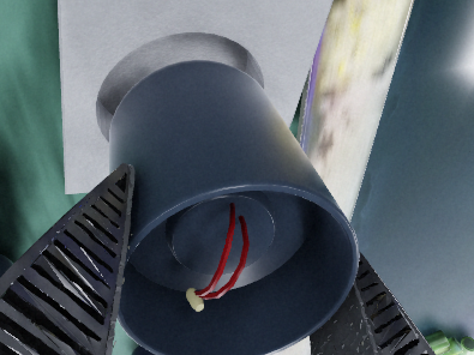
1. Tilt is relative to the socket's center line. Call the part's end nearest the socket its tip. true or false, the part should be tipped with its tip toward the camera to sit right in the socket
true
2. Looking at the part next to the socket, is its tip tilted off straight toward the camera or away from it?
Its tip is tilted off away from the camera.
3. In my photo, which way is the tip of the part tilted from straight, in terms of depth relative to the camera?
Away from the camera
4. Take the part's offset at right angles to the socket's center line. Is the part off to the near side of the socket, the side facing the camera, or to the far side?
far
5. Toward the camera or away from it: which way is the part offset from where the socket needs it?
Away
